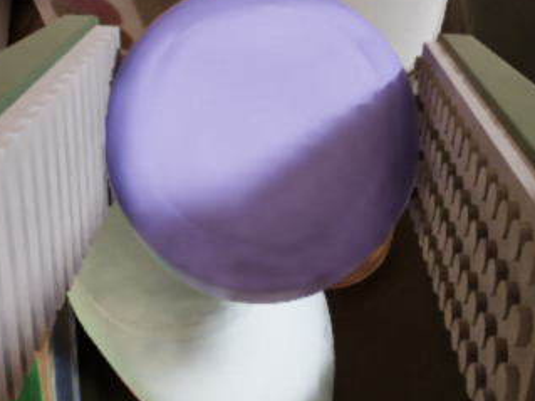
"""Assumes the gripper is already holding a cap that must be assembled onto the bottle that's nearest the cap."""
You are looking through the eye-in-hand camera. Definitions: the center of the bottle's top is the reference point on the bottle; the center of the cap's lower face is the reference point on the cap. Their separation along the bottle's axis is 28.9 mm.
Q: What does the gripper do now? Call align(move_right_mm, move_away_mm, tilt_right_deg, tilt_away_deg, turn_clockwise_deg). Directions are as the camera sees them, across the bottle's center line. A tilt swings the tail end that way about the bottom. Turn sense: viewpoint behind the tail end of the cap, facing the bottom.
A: align(-17.5, 8.5, -1, 12, 0)
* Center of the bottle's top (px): (163, 218)
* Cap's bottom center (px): (260, 161)
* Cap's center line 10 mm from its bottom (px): (262, 140)
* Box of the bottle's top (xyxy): [59, 125, 268, 318]
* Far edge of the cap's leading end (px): (224, 26)
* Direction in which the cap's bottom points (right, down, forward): [-0.03, 0.10, 0.99]
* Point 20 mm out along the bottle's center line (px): (143, 168)
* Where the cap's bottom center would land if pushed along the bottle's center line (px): (269, 236)
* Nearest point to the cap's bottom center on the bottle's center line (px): (131, 141)
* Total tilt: 12°
